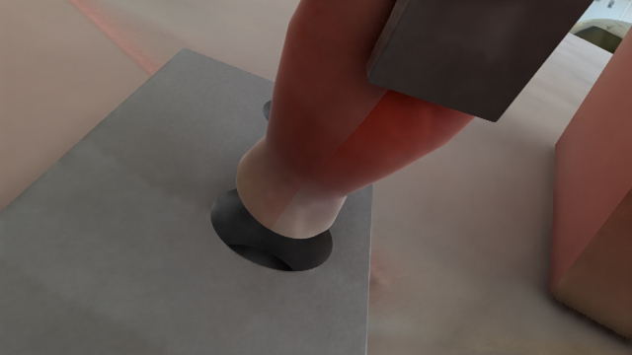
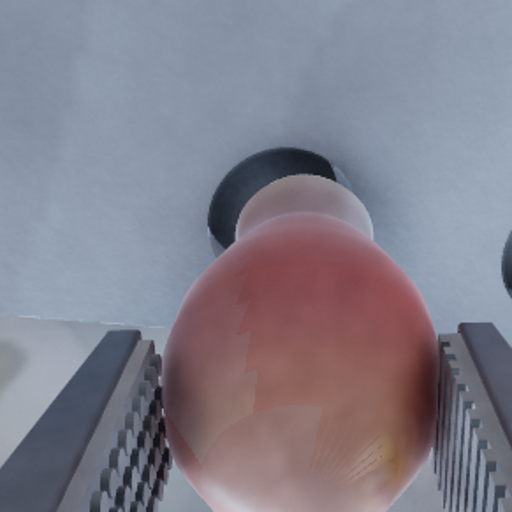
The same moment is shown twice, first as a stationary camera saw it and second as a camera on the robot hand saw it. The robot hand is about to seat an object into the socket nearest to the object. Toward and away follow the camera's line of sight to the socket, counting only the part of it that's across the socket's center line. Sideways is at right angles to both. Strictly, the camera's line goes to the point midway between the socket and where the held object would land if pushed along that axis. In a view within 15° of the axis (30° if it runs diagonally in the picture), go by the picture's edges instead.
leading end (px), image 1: (283, 196)
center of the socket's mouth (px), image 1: (273, 226)
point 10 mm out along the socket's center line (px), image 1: (285, 194)
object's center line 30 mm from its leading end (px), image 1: (347, 112)
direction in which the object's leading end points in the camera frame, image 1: [-0.50, 0.64, 0.58]
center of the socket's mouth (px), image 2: (284, 223)
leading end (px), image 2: (304, 233)
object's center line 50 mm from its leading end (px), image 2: (302, 383)
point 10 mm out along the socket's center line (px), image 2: (291, 237)
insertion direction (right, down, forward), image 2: [-0.14, -0.41, 0.90]
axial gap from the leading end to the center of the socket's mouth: 7.4 mm
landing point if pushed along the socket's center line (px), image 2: (298, 223)
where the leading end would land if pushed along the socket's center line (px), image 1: (274, 219)
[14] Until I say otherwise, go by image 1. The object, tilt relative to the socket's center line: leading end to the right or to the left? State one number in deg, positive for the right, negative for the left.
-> -12
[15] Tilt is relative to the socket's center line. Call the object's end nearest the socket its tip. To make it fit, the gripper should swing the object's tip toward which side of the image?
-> Right
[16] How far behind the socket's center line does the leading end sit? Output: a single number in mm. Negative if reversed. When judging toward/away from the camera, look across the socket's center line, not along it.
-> 3.1
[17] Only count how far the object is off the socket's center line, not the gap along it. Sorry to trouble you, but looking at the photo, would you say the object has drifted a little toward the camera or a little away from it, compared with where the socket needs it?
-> away
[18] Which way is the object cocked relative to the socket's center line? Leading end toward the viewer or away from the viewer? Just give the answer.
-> away
